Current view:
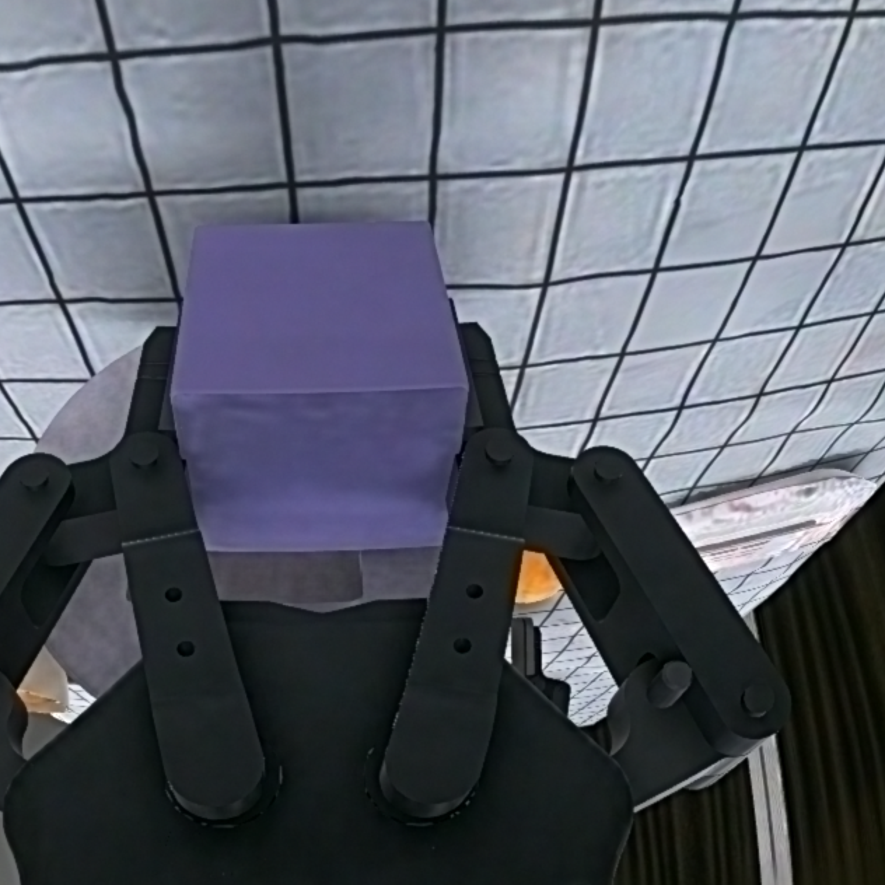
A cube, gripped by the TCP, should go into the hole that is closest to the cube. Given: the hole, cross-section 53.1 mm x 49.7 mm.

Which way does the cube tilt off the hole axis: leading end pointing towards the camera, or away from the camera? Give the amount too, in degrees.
10.8° towards
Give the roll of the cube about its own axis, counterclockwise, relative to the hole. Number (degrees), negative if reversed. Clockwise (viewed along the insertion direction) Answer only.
0.5
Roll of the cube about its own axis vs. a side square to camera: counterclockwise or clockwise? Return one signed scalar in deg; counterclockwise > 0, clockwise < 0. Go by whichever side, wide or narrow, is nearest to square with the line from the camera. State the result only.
2.3
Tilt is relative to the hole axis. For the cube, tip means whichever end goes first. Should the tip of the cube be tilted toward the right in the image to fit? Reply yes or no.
yes
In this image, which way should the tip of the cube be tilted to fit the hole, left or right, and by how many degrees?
Right, 5.6 degrees
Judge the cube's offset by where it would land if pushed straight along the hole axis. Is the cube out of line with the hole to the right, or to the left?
right
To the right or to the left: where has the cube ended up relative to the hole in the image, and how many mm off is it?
To the right, 18.0 mm
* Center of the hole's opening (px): x=245, y=506
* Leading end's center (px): x=318, y=465
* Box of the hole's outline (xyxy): [124, 412, 362, 601]
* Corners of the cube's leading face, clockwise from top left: x=211, y=390, x=421, y=385, x=446, y=548, x=194, y=553
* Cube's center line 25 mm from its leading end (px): x=320, y=389
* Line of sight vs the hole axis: 24.7°
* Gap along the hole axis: 15.7 mm
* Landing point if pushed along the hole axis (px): x=321, y=494
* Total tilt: 12.1°
